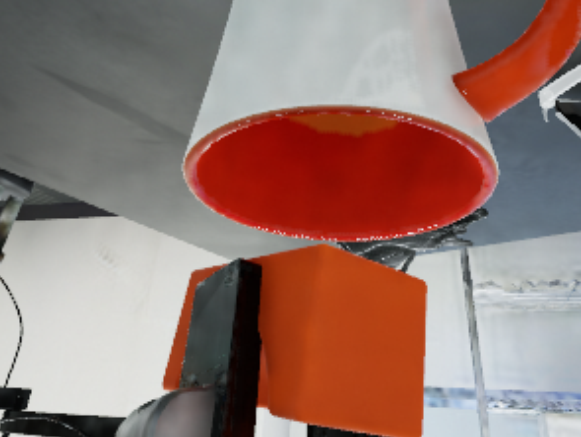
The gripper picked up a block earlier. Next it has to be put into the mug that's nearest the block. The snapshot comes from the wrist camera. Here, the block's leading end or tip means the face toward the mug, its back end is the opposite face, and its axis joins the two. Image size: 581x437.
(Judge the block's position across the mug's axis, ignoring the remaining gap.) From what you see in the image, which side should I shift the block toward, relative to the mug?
The right
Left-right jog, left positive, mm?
-10.6 mm
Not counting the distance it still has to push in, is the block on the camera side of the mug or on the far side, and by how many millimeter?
On the camera side, 10.2 mm.
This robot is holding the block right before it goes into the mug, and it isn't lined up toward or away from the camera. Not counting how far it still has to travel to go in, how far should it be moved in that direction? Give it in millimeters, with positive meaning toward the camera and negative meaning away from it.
-10.2 mm
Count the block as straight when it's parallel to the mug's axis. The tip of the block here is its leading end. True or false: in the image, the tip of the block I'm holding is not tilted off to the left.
True
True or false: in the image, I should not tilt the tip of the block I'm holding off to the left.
False
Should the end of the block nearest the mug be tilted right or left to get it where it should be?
left
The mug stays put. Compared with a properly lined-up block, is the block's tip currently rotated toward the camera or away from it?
The tip is rotated 3° toward the camera.
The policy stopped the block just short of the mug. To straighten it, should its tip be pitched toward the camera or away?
Its tip should be pitched away from the camera.
